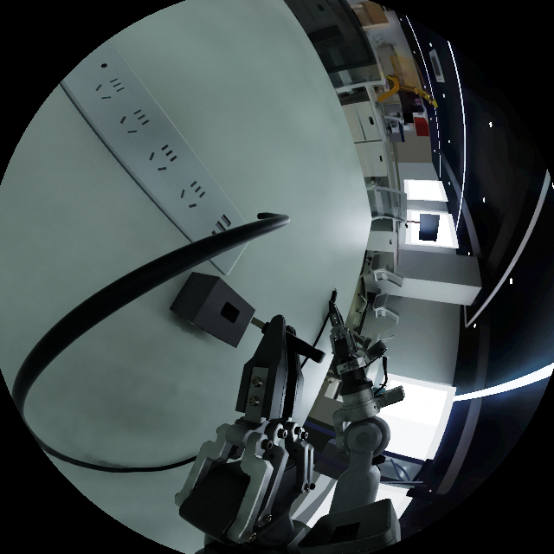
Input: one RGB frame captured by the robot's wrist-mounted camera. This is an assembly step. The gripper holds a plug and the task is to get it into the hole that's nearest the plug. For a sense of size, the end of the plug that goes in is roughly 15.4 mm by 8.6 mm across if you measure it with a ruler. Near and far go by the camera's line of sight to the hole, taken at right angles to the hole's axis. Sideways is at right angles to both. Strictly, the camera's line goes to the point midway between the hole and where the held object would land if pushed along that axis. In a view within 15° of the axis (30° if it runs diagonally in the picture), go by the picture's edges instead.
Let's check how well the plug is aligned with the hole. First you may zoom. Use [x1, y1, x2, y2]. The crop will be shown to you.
[170, 240, 340, 410]
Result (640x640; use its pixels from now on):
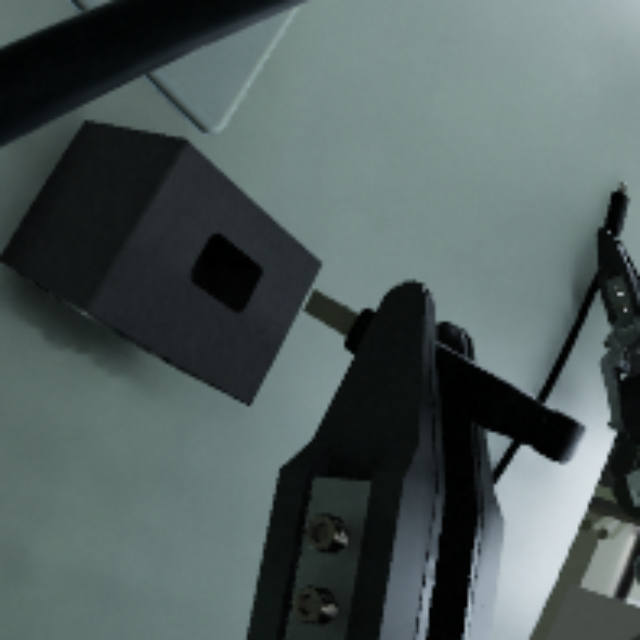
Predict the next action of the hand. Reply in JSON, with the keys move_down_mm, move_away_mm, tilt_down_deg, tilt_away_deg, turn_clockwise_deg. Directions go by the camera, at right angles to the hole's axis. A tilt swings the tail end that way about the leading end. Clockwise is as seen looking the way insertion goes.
{"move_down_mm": -0.1, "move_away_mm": -1.6, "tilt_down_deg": -9, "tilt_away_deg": 2, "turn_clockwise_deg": 8}
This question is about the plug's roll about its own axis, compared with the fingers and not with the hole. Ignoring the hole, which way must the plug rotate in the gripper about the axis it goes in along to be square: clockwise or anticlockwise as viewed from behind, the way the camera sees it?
clockwise
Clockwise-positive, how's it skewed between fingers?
-8°
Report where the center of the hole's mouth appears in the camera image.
(227,274)
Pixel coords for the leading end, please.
(327,309)
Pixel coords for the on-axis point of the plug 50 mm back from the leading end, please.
(551,432)
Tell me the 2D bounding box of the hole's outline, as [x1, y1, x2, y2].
[186, 228, 265, 316]
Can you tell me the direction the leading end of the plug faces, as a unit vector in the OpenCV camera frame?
[-0.72, -0.24, 0.65]
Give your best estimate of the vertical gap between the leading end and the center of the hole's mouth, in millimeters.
27 mm
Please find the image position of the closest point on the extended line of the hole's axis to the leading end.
(322,306)
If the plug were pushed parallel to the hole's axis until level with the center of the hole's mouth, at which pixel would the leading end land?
(232,276)
